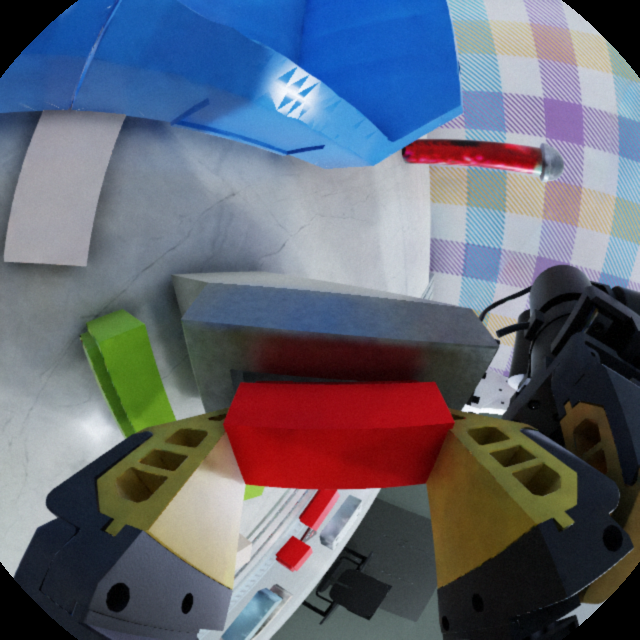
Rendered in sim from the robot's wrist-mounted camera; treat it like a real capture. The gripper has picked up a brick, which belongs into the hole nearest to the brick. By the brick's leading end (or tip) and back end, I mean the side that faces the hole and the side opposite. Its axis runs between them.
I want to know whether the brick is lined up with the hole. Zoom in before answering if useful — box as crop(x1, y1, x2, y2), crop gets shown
crop(180, 290, 530, 640)
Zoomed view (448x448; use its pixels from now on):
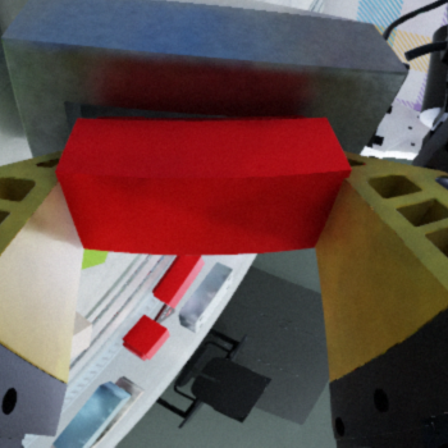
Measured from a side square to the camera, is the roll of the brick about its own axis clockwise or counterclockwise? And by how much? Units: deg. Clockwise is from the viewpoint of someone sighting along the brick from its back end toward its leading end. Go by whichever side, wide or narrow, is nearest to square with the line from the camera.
3° clockwise
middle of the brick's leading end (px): (201,153)
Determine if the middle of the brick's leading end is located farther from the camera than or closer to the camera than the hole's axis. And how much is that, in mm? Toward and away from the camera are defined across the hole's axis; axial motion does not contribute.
3.3 mm closer
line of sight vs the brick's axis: 43°
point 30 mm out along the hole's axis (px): (175,243)
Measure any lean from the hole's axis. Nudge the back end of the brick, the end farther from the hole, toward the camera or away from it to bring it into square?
Away from it
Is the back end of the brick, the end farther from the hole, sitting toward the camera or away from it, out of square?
Toward the camera
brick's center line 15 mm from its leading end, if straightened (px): (203,199)
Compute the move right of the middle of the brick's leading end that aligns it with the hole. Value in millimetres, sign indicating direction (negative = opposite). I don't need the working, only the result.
-6.9
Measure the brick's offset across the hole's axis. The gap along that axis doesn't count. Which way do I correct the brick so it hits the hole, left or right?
left
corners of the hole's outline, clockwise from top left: (63,101), (297,119), (266,183), (75,169)
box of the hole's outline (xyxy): [63, 101, 297, 183]
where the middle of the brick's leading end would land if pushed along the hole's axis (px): (201,143)
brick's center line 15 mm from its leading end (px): (202,194)
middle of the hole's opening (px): (177,150)
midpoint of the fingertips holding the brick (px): (199,166)
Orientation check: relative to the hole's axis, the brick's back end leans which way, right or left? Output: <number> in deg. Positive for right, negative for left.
-1
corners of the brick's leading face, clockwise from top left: (92,114), (311,113), (293,181), (105,181)
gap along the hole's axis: 4.0 mm
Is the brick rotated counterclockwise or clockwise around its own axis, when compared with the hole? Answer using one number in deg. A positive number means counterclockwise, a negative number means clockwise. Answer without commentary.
7
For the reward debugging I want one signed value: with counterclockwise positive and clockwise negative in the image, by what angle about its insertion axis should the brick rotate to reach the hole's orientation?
-7°
